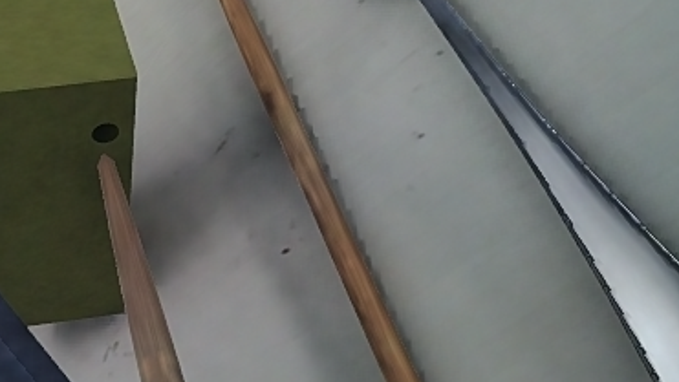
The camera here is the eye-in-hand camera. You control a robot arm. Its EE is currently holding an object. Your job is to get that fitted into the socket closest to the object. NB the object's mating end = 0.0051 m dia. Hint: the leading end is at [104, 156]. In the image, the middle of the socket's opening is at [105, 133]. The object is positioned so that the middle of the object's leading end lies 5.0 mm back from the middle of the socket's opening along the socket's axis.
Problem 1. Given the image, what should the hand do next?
Tilt the object's back end 12° to the far side, pivoting on its leading end. Move the object 1.6 mm right and 1.8 mm to the near side. Then guide it straight in.

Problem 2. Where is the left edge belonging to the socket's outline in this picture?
[92, 136]

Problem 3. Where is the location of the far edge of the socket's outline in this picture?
[107, 142]

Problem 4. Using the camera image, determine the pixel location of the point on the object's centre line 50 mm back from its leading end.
[145, 315]

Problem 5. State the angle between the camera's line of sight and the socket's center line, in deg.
47°

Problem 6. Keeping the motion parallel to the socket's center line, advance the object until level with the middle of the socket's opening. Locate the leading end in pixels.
[99, 140]

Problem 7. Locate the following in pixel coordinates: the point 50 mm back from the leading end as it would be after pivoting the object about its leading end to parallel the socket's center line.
[154, 352]
